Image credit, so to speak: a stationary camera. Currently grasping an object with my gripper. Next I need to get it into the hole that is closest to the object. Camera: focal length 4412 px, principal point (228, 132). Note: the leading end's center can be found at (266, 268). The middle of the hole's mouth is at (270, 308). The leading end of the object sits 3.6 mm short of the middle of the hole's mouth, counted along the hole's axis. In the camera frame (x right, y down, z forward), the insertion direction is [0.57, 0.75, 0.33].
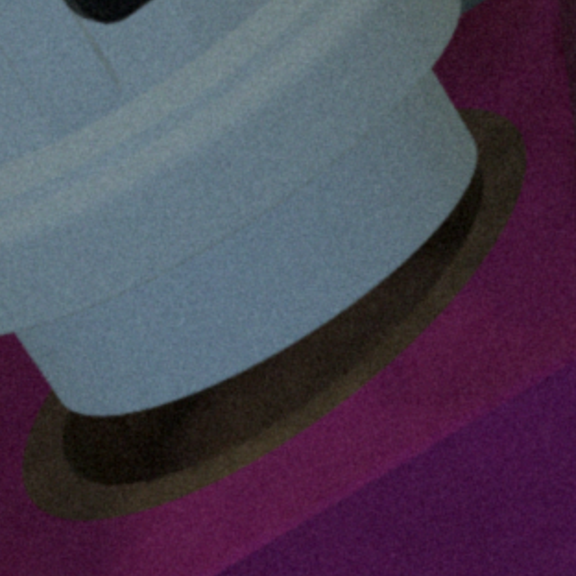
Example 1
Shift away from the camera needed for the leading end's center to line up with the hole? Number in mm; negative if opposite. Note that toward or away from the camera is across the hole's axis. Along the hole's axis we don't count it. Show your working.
Leading end at (266, 268), hole at (270, 308)
Gap along the axis ≈ 3.6 mm
Pushed straight in, it lands at (283, 291)
Its miss has a component of 5.3 px away from the camera
Scale that way ≈ 3.06 px/mm
Offset = 5.3 / 3.06 = 1.7 mm
=> -1.7
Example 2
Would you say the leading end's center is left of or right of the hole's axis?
right
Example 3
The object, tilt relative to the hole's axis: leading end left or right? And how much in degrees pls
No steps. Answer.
left, 5°
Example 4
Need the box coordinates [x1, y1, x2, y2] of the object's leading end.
[58, 127, 477, 417]
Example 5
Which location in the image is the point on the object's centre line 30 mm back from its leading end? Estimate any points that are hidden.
(134, 61)
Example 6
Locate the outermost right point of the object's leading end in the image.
(471, 136)
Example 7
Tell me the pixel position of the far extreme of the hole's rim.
(217, 238)
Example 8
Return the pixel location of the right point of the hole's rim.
(473, 153)
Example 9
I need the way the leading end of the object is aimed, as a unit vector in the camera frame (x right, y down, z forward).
[0.51, 0.81, 0.28]
